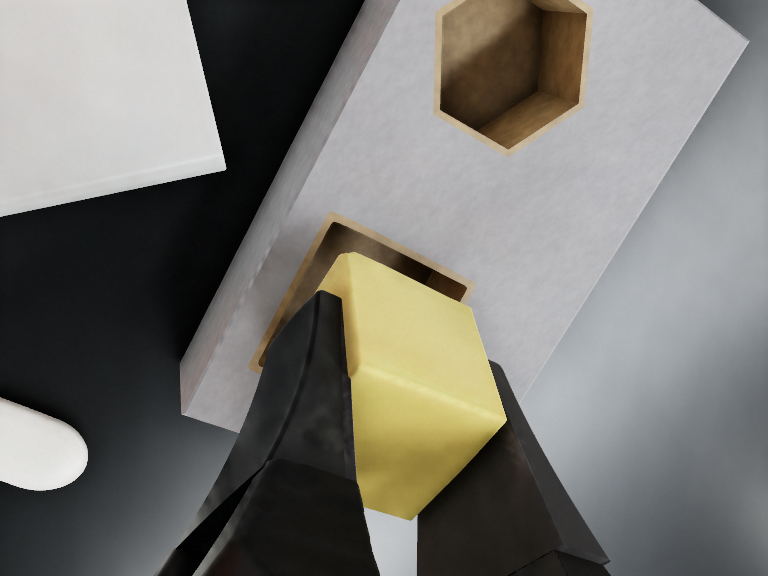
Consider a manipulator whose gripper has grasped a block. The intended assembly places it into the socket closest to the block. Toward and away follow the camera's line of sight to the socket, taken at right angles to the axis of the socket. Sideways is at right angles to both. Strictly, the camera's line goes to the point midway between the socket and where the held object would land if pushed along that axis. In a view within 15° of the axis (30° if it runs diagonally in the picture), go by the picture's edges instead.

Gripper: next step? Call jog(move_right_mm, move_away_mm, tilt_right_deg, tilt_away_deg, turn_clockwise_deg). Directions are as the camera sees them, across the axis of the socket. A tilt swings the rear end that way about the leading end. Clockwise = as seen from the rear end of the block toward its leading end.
jog(-0.5, 0.9, 13, -10, 0)

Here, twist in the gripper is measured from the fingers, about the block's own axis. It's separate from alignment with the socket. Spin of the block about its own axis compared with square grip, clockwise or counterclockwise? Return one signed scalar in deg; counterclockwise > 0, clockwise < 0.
1.1
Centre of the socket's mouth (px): [364, 325]
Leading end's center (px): [370, 331]
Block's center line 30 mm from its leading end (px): [385, 429]
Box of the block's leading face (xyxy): [267, 245, 475, 404]
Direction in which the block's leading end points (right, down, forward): [-0.12, -0.59, 0.80]
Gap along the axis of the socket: 6 mm
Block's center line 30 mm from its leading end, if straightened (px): [407, 397]
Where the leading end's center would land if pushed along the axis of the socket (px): [364, 322]
